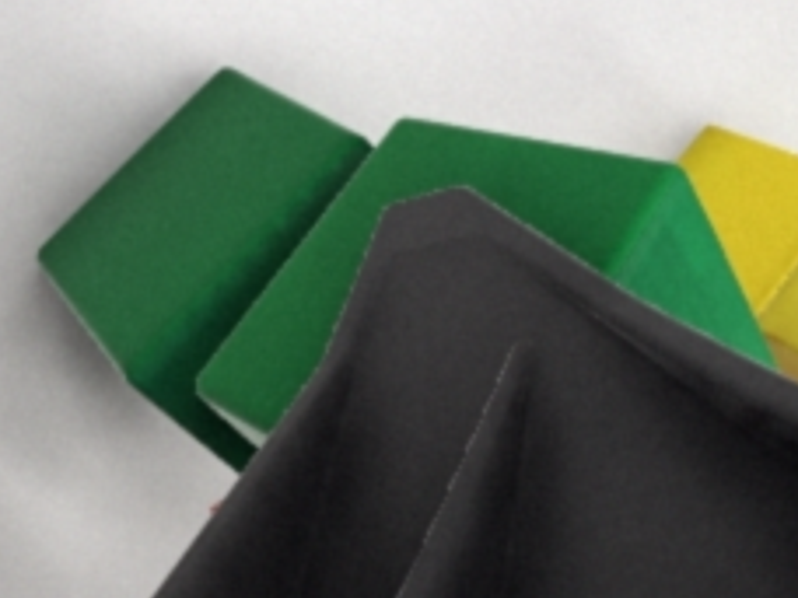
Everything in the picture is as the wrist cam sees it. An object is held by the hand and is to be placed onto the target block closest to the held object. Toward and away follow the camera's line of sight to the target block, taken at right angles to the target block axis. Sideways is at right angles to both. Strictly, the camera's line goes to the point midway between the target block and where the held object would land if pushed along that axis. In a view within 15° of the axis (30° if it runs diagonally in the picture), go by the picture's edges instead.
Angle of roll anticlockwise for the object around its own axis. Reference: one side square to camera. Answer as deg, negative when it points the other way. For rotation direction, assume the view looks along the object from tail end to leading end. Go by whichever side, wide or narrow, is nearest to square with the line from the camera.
-20
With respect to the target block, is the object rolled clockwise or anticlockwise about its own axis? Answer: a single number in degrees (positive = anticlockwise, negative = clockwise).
-1
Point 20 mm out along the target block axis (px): (410, 412)
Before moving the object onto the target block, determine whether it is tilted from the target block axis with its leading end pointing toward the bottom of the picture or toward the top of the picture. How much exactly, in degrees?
Down, 12°
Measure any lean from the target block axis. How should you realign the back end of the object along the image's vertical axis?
Tilt it down
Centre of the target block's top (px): (339, 353)
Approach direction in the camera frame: [-0.52, -0.25, 0.82]
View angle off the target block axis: 41°
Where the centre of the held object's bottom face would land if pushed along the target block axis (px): (362, 325)
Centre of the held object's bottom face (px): (384, 342)
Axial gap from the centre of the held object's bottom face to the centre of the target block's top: 6.5 mm
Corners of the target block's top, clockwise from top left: (366, 136), (514, 325), (317, 536), (126, 381)
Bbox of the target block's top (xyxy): [126, 136, 514, 536]
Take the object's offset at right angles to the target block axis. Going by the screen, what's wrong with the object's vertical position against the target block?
It's high
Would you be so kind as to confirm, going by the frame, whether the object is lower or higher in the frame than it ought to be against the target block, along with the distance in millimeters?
Higher, 5.5 mm
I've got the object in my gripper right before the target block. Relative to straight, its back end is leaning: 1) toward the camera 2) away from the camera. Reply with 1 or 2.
2
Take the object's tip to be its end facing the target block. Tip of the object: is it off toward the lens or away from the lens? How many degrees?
Toward the lens, 2°
